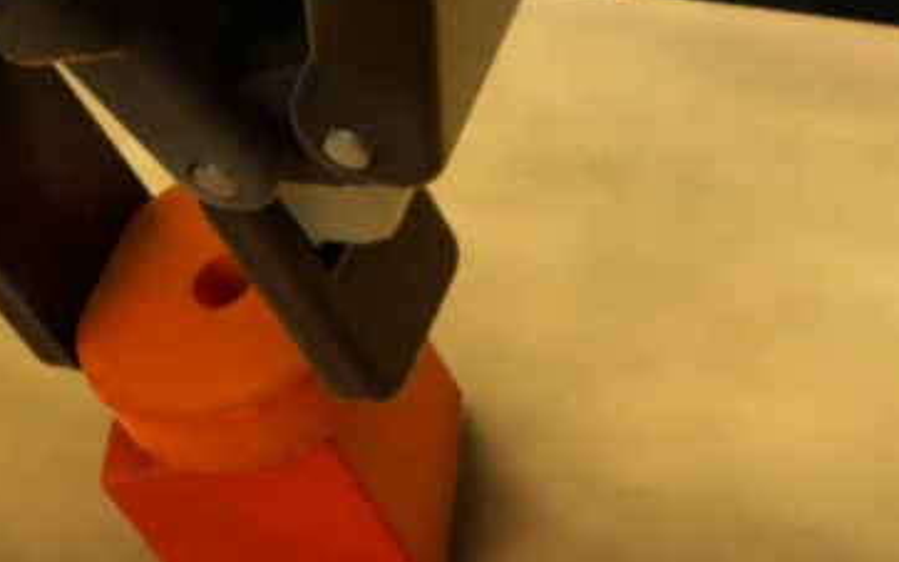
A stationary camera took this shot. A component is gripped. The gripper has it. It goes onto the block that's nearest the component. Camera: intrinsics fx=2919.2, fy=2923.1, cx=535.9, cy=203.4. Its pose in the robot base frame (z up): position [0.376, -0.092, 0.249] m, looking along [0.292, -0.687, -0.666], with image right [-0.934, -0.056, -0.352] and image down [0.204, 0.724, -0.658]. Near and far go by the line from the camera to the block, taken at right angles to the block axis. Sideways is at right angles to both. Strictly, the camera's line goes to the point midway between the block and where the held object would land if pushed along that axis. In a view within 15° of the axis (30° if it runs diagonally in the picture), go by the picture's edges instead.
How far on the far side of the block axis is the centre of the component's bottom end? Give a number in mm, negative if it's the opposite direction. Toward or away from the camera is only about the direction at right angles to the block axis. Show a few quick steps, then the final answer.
Bottom at (265, 333), block at (229, 346)
Gap along the axis ≈ 1.8 mm
Pushed straight on, it lands at (272, 343)
Its miss has a component of 21.0 px towards the camera
Scale that way ≈ 5.91 px/mm
Offset = 21.0 / 5.91 = 3.6 mm
=> -3.6
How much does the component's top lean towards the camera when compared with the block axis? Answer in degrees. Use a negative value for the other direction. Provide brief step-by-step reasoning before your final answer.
Bottom at (265, 333)
10 mm back along its center line: (226, 281)
If it were straight, that would be at (227, 275)
The difference has a component of 4.0 px towards the camera
At about 5.93 px/mm, that's 4.0 / 5.93 = 0.7 mm
Its top leans asin(0.7 / 10) = 4° that way, so its bottom points away from the camera
=> 4
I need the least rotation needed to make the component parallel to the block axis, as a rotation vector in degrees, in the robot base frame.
[5, 0, 0]
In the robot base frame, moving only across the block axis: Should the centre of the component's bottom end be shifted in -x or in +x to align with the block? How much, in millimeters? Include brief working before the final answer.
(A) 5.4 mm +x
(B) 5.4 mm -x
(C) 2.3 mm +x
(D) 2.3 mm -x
Move right ≈ -4.1 mm, along [-0.85, -0.52, 0.00]
Move away from the camera ≈ 3.6 mm, along [0.52, -0.85, 0.00]
x: -4.1 × -0.85 + 3.6 × 0.52 = 5.4 mm
=> A
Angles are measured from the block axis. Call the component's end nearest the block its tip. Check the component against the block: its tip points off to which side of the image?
Right
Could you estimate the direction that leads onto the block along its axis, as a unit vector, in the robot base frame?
[0.00, 0.00, -1.00]
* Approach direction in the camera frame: [0.35, 0.66, 0.67]
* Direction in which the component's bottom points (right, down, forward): [0.36, 0.60, 0.72]
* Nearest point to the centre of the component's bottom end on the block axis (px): (223, 336)
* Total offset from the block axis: 5.4 mm
